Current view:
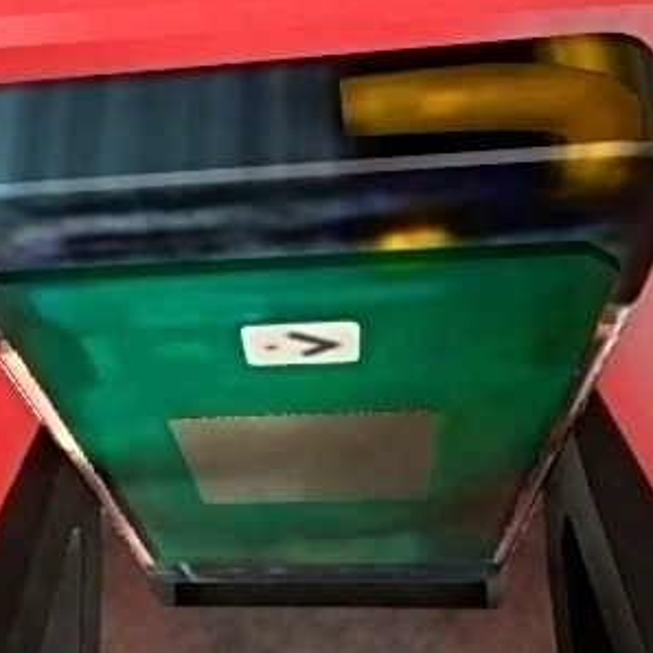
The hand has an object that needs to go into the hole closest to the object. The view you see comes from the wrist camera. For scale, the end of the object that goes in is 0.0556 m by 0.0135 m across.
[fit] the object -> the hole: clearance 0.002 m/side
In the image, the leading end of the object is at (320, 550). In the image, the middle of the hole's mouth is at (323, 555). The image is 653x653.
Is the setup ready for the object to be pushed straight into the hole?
Not yet. Swing the object's tail end 3° down in the image, pivoting on its leading end. Then push it straight in.
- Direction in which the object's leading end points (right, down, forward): [0.16, 0.43, 0.89]
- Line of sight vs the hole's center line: 12°
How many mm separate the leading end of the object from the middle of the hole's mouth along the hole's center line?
Can't tell exactly when looking along the axis: roughly 0 to 14 mm. A side view would help.
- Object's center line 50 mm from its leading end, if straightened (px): (308, 459)
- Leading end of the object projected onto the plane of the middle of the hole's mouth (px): (321, 558)
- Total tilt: 3°
